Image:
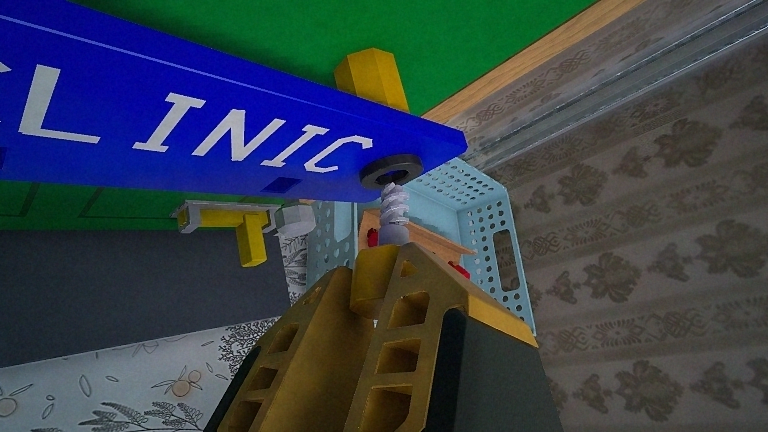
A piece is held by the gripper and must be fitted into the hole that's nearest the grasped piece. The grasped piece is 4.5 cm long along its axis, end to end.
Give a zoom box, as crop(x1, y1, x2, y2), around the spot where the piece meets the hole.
crop(340, 130, 510, 300)
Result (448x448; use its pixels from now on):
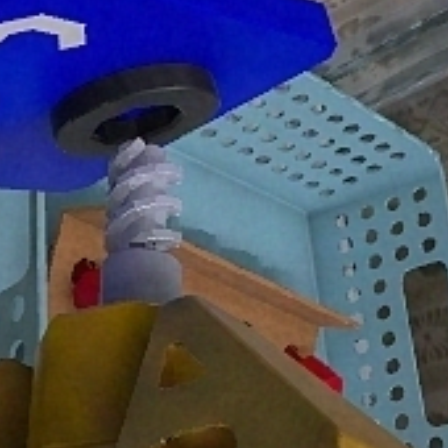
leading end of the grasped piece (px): (145, 154)
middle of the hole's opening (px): (138, 125)
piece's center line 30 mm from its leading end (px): (138, 357)
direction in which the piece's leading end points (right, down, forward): [0.04, -0.87, 0.50]
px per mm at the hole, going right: 7.1
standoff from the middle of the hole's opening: 5.4 mm
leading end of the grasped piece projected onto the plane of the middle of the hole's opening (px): (136, 118)
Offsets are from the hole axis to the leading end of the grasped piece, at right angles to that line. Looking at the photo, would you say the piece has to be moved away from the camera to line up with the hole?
Yes
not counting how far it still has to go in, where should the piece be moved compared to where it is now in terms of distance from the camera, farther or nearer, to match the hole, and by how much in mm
farther, 3.0 mm
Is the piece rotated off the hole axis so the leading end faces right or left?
right
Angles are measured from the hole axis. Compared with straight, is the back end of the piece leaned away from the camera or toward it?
Toward the camera
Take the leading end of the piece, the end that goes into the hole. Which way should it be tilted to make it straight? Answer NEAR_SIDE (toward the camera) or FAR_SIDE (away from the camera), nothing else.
NEAR_SIDE
